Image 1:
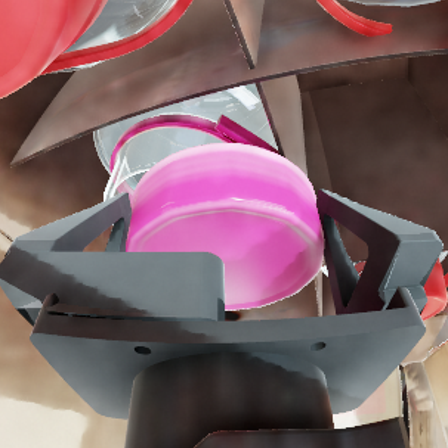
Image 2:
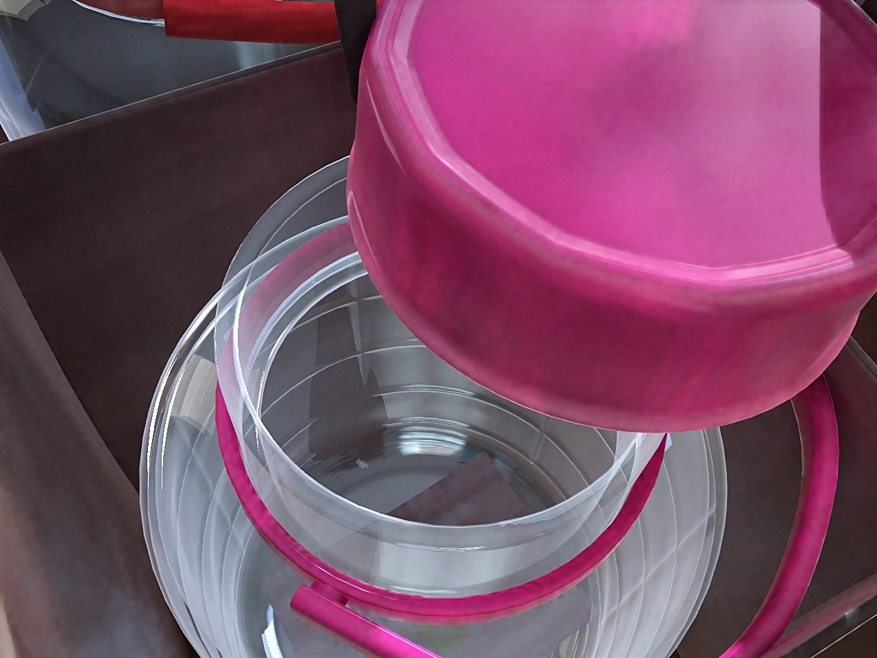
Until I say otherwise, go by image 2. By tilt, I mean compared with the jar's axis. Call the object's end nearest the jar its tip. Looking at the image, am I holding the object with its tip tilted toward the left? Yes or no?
Yes

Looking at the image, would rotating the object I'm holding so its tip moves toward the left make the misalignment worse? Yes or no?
Yes

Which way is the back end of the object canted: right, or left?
It's canted right.

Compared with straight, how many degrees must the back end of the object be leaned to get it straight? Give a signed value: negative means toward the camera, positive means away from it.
-6°

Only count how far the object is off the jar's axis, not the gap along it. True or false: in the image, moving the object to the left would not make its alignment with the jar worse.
True

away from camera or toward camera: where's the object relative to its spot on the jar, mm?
away from camera, 29 mm

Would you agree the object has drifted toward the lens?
No

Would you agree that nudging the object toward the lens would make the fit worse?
No
